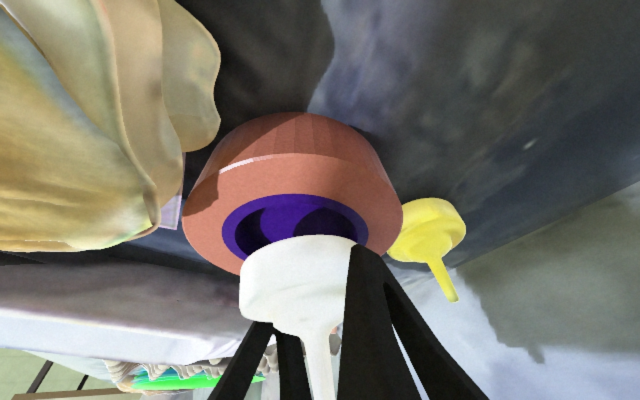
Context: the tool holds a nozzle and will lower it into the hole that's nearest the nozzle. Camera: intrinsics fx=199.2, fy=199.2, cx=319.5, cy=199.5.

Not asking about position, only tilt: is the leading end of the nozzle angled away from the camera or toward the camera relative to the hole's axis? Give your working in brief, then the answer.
Leading end at (305, 264)
30 mm back along its center line: (317, 342)
If it were straight, that would be at (307, 343)
The difference has a component of 0.9 px away from the camera
At about 0.51 px/mm, that's 0.9 / 0.51 = 1.8 mm
Its rear end leans asin(1.8 / 30) = 3° that way, so its leading end points toward the camera
=> Toward

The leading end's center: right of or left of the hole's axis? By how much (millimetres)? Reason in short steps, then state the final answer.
Leading end at (305, 264), hole at (298, 242)
Gap along the axis ≈ 9.5 mm
Pushed straight in, it lands at (305, 246)
Its miss has a component of 6.6 px right
Scale that way ≈ 2.05 px/mm
Offset = 6.6 / 2.05 = 3.2 mm
=> Right, 3.2 mm

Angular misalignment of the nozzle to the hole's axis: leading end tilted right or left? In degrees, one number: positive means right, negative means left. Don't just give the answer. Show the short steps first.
Leading end at (305, 264)
30 mm back along its center line: (317, 342)
If it were straight, that would be at (307, 343)
The difference has a component of 9.6 px right
At about 2.74 px/mm, that's 9.6 / 2.74 = 3.5 mm
Its rear end leans asin(3.5 / 30) = 7° that way, so its leading end points left
=> -7

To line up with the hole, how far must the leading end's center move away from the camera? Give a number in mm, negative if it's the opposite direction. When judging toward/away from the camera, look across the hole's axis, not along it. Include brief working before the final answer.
Leading end at (305, 264), hole at (298, 242)
Gap along the axis ≈ 9.5 mm
Pushed straight in, it lands at (305, 246)
Its miss has a component of 4.4 px away from the camera
Scale that way ≈ 1.09 px/mm
Offset = 4.4 / 1.09 = 4.0 mm
=> -4.0
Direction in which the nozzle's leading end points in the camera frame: [-0.18, -0.75, 0.63]
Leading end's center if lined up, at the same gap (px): (298, 261)
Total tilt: 8°
